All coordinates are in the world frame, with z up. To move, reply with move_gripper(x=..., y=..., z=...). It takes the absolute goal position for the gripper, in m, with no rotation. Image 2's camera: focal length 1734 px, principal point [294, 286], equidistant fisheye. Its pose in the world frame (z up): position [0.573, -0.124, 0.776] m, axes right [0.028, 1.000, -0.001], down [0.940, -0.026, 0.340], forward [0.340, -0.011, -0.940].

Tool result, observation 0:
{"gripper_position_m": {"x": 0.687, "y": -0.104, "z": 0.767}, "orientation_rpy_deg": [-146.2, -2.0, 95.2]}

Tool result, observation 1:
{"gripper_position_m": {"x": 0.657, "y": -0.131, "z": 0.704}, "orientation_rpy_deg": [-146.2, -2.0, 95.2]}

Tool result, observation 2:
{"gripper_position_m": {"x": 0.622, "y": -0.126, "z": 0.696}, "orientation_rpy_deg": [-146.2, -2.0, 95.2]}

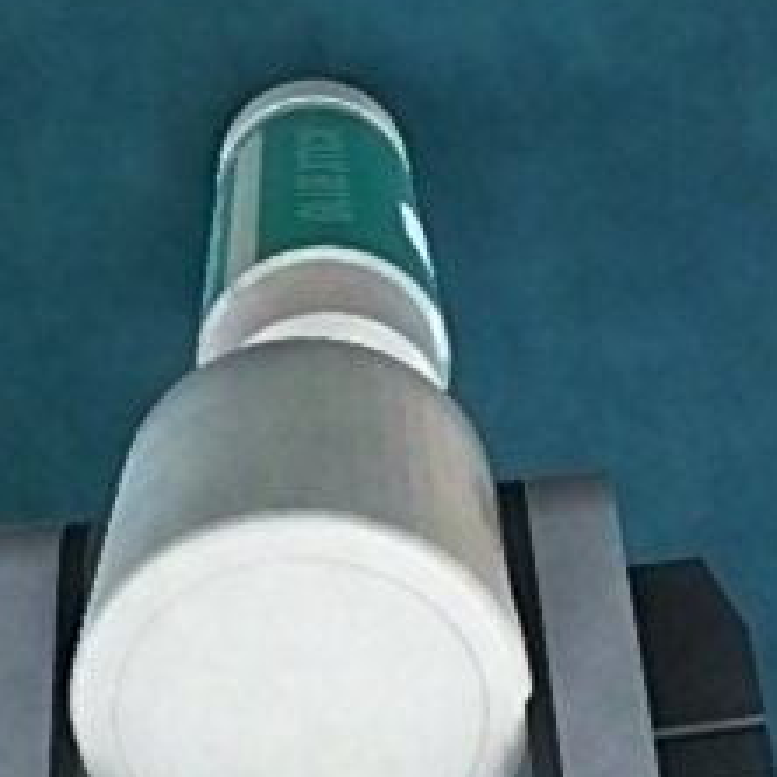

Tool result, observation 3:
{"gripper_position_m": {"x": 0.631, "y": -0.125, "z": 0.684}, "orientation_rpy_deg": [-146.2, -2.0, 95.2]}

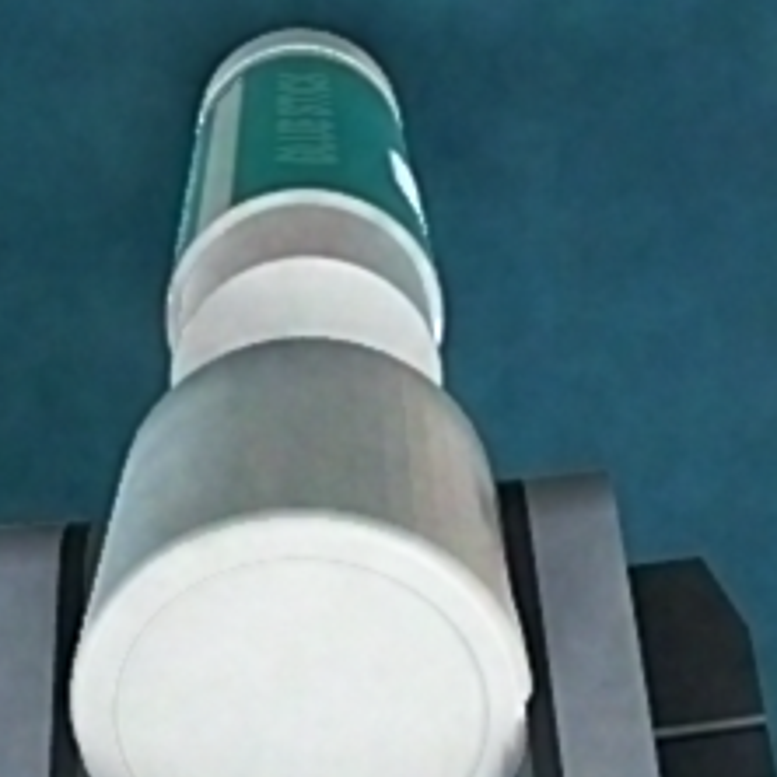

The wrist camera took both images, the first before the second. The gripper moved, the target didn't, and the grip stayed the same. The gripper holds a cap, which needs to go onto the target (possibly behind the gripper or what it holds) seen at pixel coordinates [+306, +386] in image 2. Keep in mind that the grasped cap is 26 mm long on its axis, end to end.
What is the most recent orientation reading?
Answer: [-146.2, -2.0, 95.2]
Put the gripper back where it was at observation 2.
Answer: move_gripper(x=0.622, y=-0.126, z=0.696)
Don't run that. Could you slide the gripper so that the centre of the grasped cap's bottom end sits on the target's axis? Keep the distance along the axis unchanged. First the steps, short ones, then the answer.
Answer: Now at {"x": 0.631, "y": -0.125, "z": 0.684}
Move by {"x": 0.002, "y": 0.000, "z": 0.000}
x: 0.631 + 0.002 = 0.633
y: -0.125 + 0.000 = -0.125
z: 0.684 + 0.000 = 0.684
Answer: move_gripper(x=0.633, y=-0.125, z=0.684)
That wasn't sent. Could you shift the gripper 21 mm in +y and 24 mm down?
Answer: move_gripper(x=0.631, y=-0.104, z=0.660)
